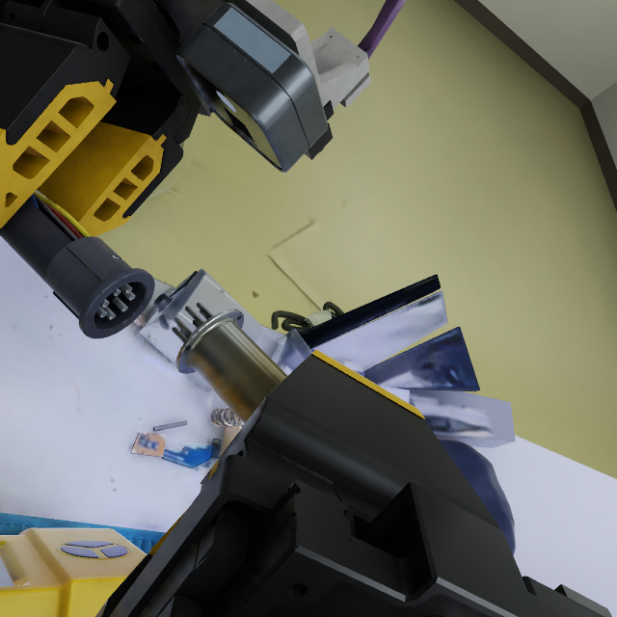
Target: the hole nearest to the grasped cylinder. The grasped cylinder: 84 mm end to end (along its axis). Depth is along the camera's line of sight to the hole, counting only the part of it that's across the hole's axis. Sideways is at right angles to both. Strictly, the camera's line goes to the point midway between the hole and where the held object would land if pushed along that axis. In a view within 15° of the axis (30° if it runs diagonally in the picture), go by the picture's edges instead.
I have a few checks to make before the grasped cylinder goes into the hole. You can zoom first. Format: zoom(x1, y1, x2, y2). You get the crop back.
zoom(30, 170, 310, 450)
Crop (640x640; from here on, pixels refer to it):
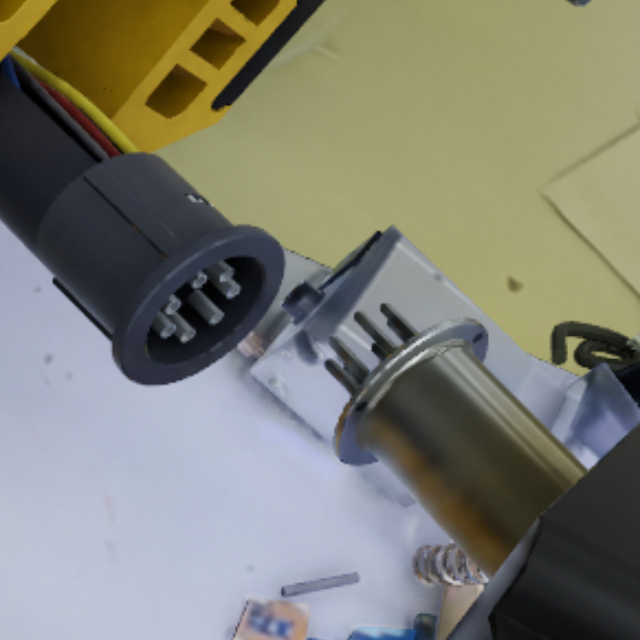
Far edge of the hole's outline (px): (232, 333)
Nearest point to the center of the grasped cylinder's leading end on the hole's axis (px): (288, 391)
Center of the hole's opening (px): (207, 312)
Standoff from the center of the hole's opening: 18.5 mm
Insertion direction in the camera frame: [-0.73, -0.64, 0.25]
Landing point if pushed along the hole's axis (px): (278, 259)
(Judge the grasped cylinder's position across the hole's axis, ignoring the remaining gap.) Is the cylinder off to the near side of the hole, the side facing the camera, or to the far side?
far
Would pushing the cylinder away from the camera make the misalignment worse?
Yes
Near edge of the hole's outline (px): (179, 288)
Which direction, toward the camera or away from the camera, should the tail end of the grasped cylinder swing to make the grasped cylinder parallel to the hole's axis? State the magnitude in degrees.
Away, 3.4 degrees
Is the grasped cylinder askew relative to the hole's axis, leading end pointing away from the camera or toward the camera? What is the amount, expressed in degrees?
Away, 3.4 degrees
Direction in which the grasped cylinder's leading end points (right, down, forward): [-0.69, -0.65, 0.31]
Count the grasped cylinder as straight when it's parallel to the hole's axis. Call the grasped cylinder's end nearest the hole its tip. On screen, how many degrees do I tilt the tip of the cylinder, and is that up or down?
2.7°, down
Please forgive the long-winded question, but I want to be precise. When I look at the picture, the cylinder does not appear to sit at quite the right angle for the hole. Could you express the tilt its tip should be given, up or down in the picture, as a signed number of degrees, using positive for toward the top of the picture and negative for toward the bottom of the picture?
-2.7°
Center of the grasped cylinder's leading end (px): (357, 334)
